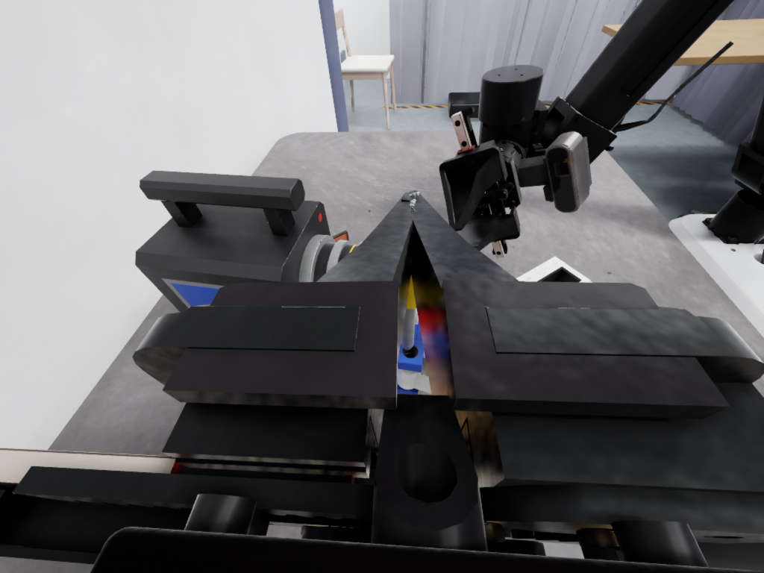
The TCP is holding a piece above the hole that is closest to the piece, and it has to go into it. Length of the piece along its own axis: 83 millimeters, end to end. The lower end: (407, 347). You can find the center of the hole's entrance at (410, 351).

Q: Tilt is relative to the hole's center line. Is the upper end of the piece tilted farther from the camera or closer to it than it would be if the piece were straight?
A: closer
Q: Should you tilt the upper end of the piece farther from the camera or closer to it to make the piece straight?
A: farther
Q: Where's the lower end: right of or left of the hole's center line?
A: left
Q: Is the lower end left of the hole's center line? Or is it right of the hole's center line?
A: left
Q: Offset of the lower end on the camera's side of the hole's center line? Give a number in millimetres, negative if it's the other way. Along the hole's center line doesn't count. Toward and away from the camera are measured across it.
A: 0
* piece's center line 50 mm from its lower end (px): (408, 297)
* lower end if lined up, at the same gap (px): (410, 346)
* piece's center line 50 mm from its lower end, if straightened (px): (409, 292)
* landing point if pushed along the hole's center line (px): (407, 351)
